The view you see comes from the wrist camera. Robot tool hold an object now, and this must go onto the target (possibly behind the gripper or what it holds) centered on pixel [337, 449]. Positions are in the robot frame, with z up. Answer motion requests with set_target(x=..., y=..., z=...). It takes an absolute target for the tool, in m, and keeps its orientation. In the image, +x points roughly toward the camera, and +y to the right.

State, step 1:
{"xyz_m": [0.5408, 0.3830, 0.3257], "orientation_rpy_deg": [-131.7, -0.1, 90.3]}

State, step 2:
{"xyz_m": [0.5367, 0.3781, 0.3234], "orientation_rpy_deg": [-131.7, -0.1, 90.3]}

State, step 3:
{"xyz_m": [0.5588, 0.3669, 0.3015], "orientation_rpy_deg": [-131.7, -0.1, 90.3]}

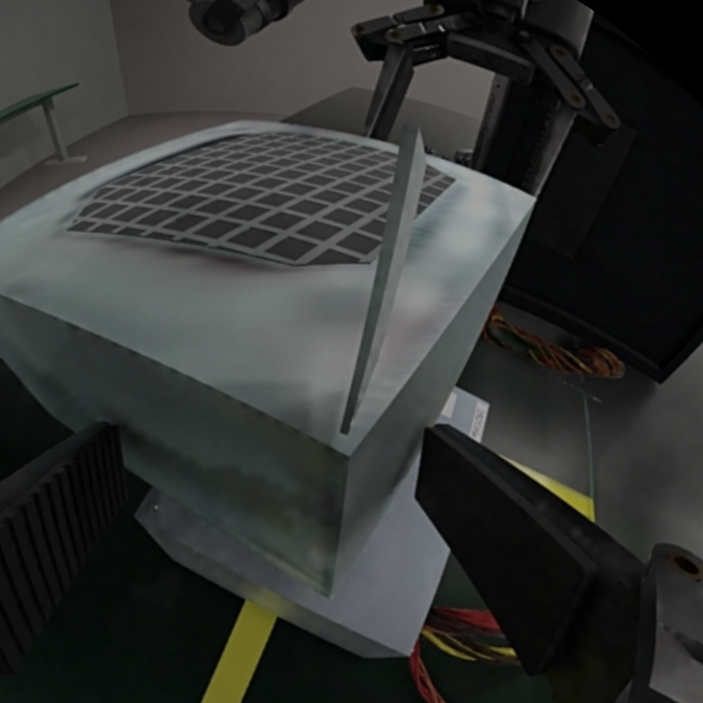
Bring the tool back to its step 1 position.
set_target(x=0.5408, y=0.3830, z=0.3257)
